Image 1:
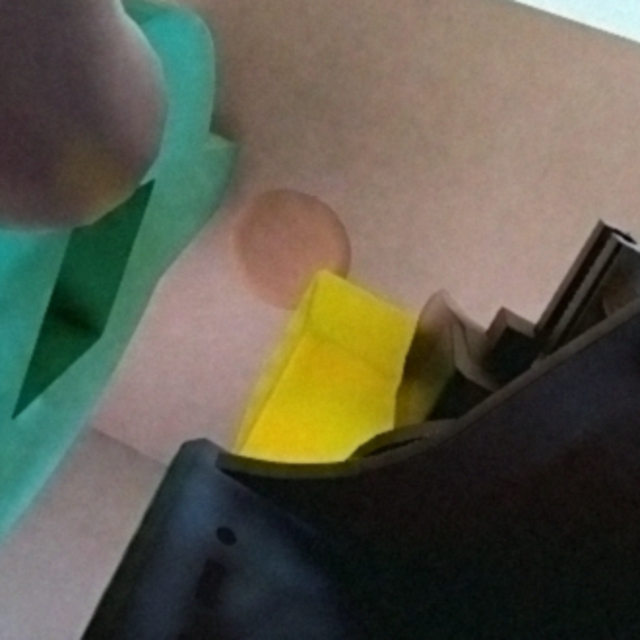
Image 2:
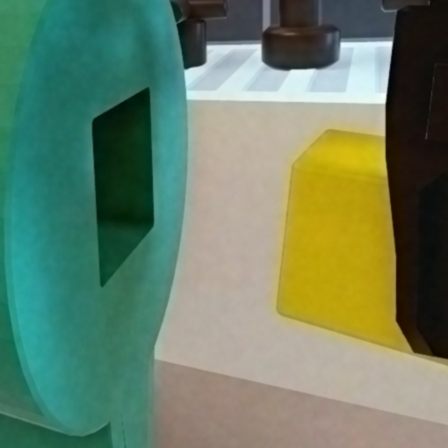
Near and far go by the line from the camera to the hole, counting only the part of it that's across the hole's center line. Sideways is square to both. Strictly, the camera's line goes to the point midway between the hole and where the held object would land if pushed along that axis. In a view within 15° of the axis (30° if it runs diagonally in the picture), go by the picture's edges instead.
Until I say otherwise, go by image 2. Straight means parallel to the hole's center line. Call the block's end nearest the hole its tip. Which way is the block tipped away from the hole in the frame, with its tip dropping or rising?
rising
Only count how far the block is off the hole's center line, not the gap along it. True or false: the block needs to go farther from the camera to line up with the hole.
False
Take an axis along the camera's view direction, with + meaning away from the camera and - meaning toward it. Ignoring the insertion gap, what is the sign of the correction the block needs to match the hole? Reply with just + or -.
-
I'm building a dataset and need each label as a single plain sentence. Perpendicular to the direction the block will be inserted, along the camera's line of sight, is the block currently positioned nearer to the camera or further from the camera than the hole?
It is positioned further from the camera.
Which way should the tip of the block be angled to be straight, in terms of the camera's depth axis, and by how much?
Toward the camera, 4°
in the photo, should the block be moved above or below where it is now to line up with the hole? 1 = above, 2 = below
1
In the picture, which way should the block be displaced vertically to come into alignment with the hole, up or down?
Up
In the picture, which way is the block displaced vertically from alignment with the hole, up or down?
Down
